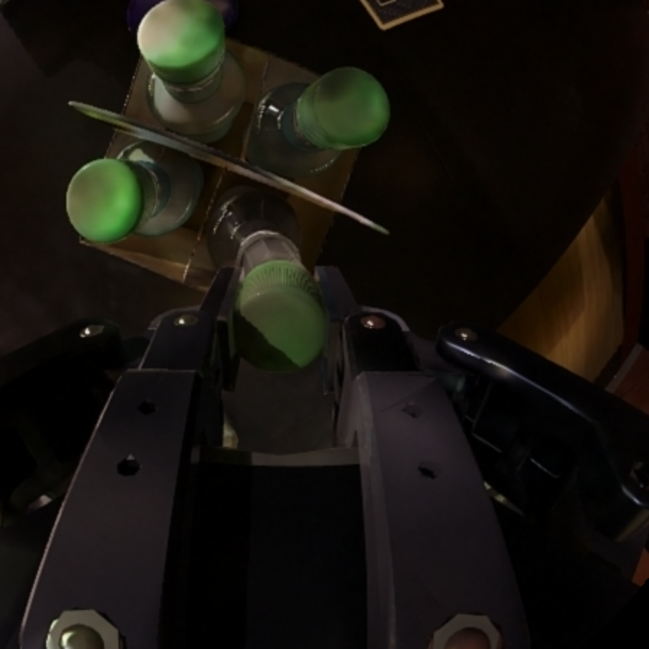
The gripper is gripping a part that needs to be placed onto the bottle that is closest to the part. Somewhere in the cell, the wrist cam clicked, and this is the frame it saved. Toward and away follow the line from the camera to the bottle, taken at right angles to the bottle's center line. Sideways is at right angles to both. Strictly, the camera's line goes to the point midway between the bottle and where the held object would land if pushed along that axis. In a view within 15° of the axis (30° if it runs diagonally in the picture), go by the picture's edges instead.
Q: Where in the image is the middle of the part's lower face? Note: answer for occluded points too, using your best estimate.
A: x=279, y=298

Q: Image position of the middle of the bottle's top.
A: x=277, y=282

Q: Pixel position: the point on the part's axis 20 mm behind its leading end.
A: x=279, y=329

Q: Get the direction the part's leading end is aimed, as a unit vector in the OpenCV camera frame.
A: [0.03, -0.34, 0.94]

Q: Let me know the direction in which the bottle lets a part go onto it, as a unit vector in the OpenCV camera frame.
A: [-0.14, -0.33, 0.94]

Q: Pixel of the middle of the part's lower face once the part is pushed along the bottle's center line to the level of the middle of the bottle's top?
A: x=278, y=295

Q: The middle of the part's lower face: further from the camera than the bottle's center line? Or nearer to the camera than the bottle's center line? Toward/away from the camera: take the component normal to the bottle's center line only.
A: further

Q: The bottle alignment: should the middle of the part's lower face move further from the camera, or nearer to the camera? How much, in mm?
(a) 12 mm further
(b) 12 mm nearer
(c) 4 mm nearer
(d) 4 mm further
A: c

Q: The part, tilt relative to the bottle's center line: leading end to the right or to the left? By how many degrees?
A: right, 9°

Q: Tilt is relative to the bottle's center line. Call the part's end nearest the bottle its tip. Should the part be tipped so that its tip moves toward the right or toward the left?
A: Its tip should move toward the left.
